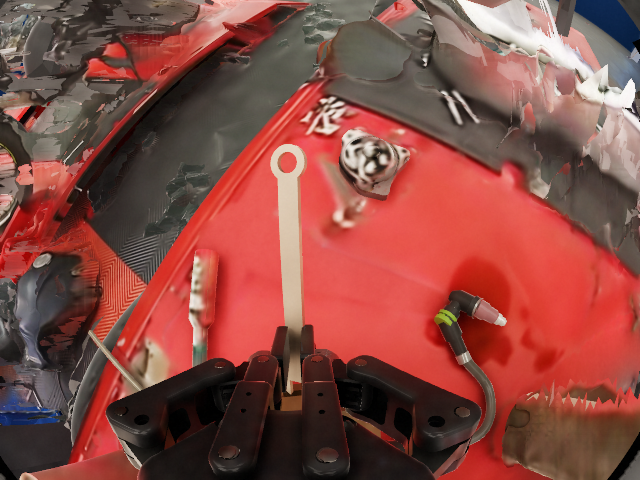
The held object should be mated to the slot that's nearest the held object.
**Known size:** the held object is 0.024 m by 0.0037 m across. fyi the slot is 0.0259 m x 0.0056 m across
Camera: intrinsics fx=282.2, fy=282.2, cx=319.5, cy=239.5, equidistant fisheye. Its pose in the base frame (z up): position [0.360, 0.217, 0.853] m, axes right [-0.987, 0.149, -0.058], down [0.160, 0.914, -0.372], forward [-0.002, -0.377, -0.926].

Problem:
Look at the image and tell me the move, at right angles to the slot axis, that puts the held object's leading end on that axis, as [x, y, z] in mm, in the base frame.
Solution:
[-0.8, -1.8, -2.6]
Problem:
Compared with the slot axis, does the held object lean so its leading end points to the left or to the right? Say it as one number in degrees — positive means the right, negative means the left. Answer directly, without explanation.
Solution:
-8
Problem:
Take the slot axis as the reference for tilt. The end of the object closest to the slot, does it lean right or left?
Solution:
It leans left.
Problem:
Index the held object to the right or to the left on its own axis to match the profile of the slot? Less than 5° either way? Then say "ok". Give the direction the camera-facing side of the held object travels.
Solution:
Right
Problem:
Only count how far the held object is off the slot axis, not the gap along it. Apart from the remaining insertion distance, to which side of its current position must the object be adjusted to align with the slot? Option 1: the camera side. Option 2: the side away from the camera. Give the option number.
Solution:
2
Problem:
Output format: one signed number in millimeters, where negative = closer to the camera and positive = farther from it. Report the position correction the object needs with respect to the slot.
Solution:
3.0
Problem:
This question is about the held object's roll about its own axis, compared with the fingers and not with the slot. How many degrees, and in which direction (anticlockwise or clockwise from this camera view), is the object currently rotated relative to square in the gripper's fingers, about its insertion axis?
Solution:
22°, clockwise
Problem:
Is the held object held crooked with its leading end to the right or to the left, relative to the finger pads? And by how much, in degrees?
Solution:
0°
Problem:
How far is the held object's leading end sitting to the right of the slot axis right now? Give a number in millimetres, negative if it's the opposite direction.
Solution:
-1.5
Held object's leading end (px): (299, 394)
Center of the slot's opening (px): (301, 392)
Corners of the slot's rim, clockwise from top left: (282, 391), (320, 387), (321, 393), (282, 397)
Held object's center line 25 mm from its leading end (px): (297, 365)
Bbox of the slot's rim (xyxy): [282, 387, 321, 397]
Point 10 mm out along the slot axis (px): (298, 381)
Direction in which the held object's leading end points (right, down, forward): [0.02, 0.98, 0.18]
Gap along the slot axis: 1.1 mm
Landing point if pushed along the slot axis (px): (300, 395)
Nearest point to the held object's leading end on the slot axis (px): (301, 391)
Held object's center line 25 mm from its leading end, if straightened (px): (292, 366)
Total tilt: 8°
